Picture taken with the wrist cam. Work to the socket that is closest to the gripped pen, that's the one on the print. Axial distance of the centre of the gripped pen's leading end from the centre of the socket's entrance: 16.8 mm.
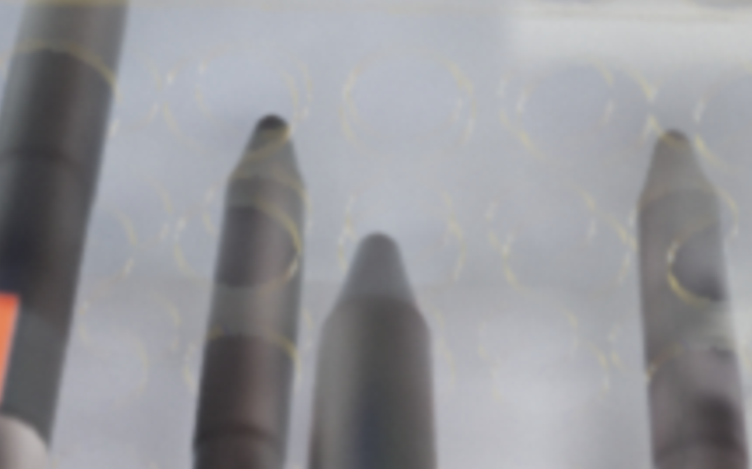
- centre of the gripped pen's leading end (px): (377, 242)
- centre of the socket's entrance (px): (407, 114)
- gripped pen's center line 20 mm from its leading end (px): (373, 394)
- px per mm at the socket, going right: 10.3
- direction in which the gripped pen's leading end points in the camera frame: [0.02, -0.78, 0.62]
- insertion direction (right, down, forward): [0.02, -0.77, 0.64]
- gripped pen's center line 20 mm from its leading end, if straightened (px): (373, 390)
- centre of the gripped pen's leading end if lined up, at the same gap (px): (406, 222)
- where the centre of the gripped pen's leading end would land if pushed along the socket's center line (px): (381, 134)

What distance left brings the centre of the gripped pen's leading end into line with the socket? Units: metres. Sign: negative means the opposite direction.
-0.0026

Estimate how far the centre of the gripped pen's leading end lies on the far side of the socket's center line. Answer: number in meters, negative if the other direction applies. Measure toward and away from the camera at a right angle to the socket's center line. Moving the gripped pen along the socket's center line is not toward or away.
+0.0023

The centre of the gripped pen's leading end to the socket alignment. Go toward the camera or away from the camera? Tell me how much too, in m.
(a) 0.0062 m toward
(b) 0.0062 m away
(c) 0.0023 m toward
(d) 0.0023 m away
c
